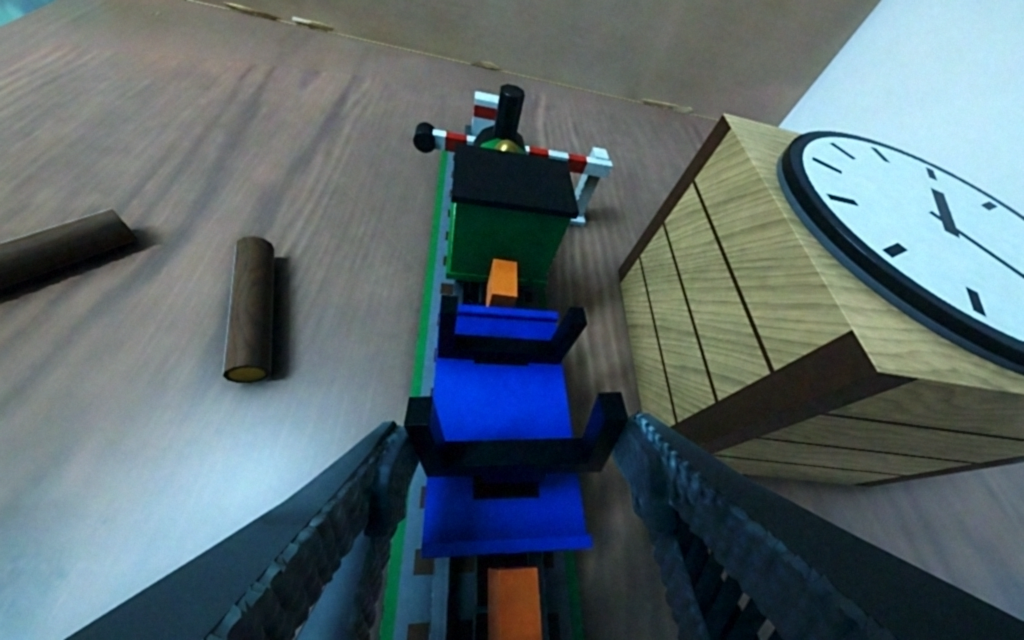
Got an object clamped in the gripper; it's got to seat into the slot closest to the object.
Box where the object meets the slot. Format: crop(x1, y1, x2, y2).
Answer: crop(460, 380, 620, 540)
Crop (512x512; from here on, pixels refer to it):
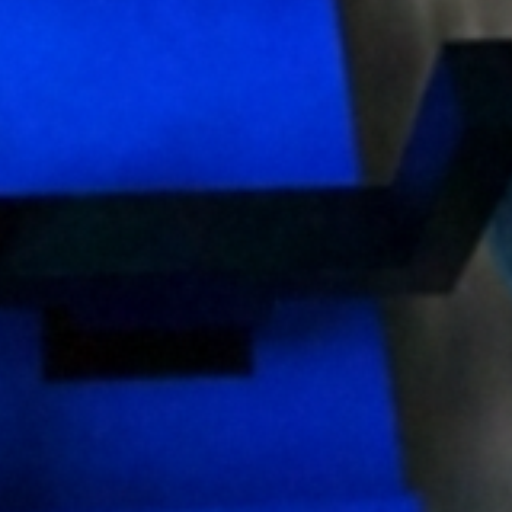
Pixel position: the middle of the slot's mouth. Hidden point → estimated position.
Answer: (147, 321)
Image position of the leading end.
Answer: (172, 296)
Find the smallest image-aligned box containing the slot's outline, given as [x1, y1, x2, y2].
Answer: [51, 274, 244, 371]
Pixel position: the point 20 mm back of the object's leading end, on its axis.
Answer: (175, 215)
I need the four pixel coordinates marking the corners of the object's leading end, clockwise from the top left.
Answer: (80, 263), (261, 258), (267, 330), (78, 336)
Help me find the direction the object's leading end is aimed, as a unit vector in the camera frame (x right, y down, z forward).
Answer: [-0.01, 0.69, 0.73]
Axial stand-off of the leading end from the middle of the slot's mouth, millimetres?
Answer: Hard to tell from nearly end-on: roughly 0 to 15 mm. A look from the side would settle it.
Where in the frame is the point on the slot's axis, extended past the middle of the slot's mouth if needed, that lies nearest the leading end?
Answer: (169, 300)
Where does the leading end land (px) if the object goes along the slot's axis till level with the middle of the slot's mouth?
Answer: (150, 317)
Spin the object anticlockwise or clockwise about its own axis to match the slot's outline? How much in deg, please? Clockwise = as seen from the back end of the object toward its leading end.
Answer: Anticlockwise, 2 degrees
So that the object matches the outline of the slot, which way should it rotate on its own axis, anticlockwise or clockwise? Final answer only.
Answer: Anticlockwise
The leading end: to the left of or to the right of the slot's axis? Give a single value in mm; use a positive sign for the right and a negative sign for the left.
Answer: 0
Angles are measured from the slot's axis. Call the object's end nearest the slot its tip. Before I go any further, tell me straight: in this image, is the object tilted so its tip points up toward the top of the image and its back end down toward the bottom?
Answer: No
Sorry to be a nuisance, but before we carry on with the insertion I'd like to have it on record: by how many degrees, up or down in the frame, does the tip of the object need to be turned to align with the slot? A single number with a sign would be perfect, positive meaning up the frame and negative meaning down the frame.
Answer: +9°
